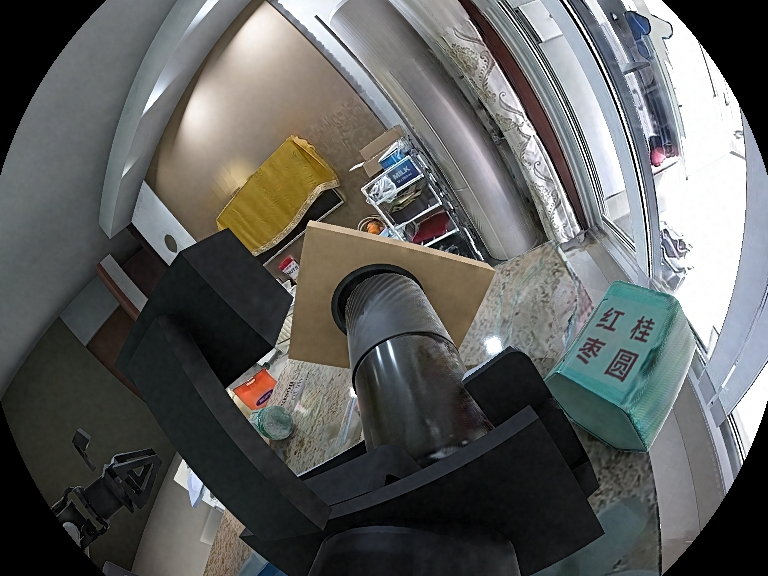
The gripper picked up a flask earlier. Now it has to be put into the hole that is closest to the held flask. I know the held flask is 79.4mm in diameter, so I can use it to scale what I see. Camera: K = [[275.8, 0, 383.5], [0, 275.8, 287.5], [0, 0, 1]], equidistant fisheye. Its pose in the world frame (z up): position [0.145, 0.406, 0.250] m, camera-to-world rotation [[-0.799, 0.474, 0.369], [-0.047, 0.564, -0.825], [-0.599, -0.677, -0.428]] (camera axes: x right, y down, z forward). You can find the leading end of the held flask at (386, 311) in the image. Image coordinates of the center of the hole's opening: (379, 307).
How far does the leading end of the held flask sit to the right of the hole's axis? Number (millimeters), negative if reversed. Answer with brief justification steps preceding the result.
Leading end at (386, 311), hole at (379, 307)
Gap along the axis ≈ 10.8 mm
Pushed straight in, it lands at (385, 305)
Its miss has a component of 6.6 px right
Scale that way ≈ 1.0 px/mm
Offset = 6.6 / 1.0 = 6.6 mm
So: +6.6
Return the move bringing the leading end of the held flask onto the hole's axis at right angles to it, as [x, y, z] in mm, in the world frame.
[6.1, 1.2, 2.3]
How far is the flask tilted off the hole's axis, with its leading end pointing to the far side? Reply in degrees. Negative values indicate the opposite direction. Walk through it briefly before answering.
Leading end at (386, 311)
50 mm back along its center line: (396, 341)
If it were straight, that would be at (394, 344)
The difference has a component of 2.0 px to the near side
At about 0.94 px/mm, that's 2.0 / 0.94 = 2.1 mm
Its back end leans asin(2.1 / 50) = 2° that way, so its leading end points to the far side
So: +2
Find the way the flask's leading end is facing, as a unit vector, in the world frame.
[0.26, -0.97, -0.02]
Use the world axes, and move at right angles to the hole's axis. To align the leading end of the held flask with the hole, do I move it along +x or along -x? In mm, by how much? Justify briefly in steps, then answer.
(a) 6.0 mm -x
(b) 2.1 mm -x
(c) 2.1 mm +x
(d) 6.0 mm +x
Move right ≈ -6.5 mm, along [-0.87, -0.18, -0.46]
Move to the far side ≈ 0.8 mm, along [0.45, 0.09, -0.89]
x: -6.5 × -0.87 + 0.8 × 0.45 = 6.0 mm
So: d
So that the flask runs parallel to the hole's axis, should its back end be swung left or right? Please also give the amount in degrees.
left, 3°
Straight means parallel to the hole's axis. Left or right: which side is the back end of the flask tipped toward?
Right
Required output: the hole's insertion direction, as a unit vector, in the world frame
[0.20, -0.98, 0.00]
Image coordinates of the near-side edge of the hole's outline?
(371, 270)
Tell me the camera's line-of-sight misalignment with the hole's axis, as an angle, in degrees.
32°
